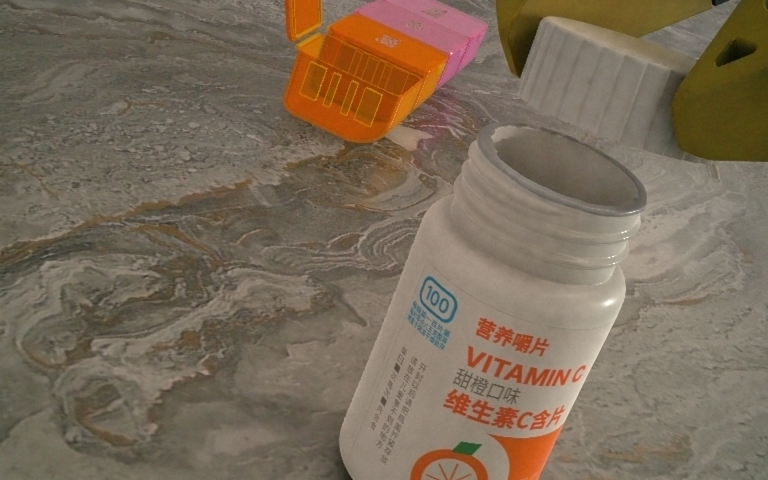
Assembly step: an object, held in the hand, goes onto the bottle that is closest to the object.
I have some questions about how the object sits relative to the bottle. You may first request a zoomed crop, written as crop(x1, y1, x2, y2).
crop(318, 0, 768, 450)
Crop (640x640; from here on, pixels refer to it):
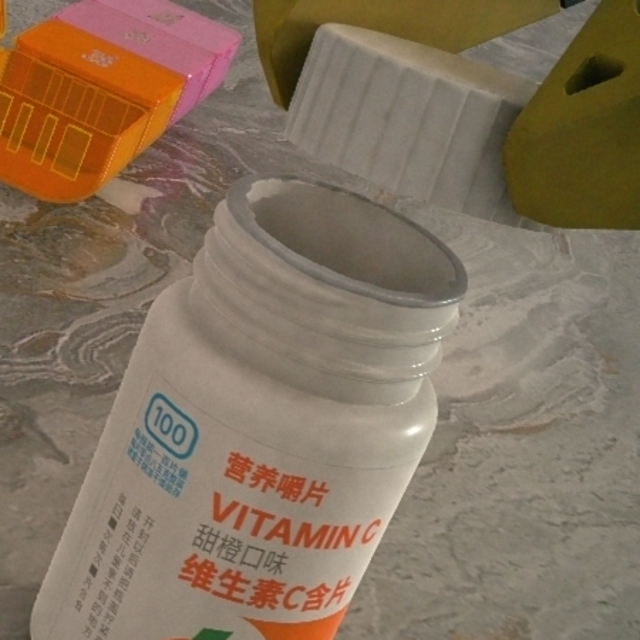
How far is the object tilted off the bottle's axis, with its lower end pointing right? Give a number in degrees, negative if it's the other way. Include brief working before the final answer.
Lower end at (427, 178)
10 mm back along its center line: (453, 107)
If it were straight, that would be at (457, 111)
The difference has a component of 5.5 px left
At about 7.57 px/mm, that's 5.5 / 7.57 = 0.7 mm
Its top leans asin(0.7 / 10) = 4° that way, so its lower end points right
Answer: 4
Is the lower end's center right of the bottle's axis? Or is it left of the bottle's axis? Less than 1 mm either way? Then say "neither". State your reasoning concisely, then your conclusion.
Lower end at (427, 178), bottle at (350, 233)
Gap along the axis ≈ 11.1 mm
Pushed straight on, it lands at (395, 249)
Its miss has a component of 47.9 px right
Scale that way ≈ 7.34 px/mm
Offset = 47.9 / 7.34 = 6.5 mm
Answer: right
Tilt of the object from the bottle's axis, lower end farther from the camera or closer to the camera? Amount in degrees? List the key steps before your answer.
If it were straight, the object would be seen about 73° from end-on
It's seen about 82° from end-on
Its top leans 82 - 73 = 9° farther from the camera, so its lower end points closer to the camera
Answer: 9° closer
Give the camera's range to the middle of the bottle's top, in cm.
27.2 cm
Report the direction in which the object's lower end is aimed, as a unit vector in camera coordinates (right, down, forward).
[-0.30, 0.92, 0.27]
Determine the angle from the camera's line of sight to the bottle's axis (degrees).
70
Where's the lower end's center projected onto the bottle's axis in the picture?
(381, 162)
